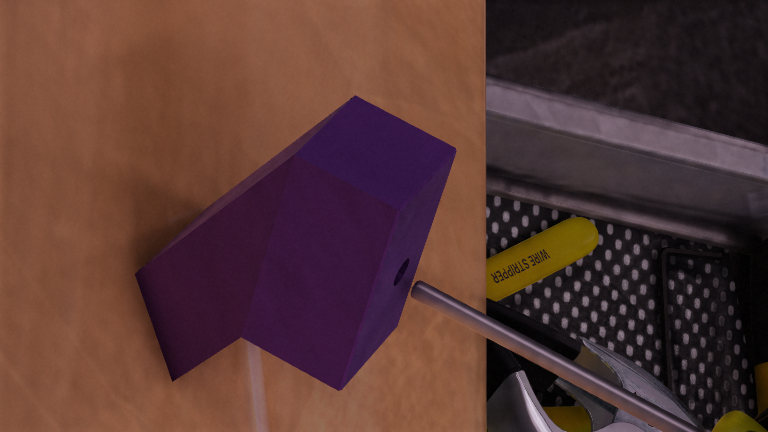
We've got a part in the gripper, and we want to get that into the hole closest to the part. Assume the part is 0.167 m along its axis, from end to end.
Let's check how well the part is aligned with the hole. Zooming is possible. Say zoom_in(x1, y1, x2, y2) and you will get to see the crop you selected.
zoom_in(350, 230, 510, 390)
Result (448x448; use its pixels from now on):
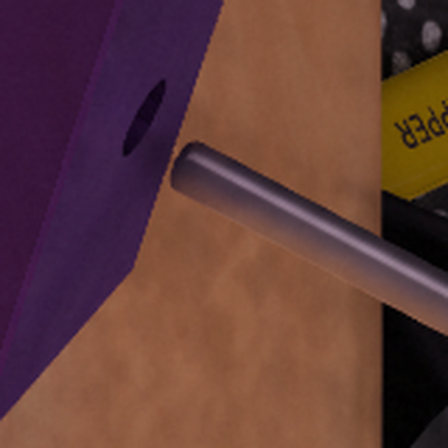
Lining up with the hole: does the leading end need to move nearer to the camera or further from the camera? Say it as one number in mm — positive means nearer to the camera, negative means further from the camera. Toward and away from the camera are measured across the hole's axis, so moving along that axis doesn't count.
6.6
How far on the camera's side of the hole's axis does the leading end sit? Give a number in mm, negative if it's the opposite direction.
-6.6
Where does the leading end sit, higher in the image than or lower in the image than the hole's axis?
Lower
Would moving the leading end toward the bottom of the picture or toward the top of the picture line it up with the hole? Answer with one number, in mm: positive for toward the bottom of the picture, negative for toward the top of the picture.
-1.8
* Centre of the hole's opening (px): (144, 117)
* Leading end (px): (178, 161)
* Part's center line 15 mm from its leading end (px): (332, 242)
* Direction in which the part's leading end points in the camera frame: [-0.86, -0.45, 0.24]
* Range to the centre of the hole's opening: 63.7 cm
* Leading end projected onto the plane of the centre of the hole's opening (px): (147, 144)
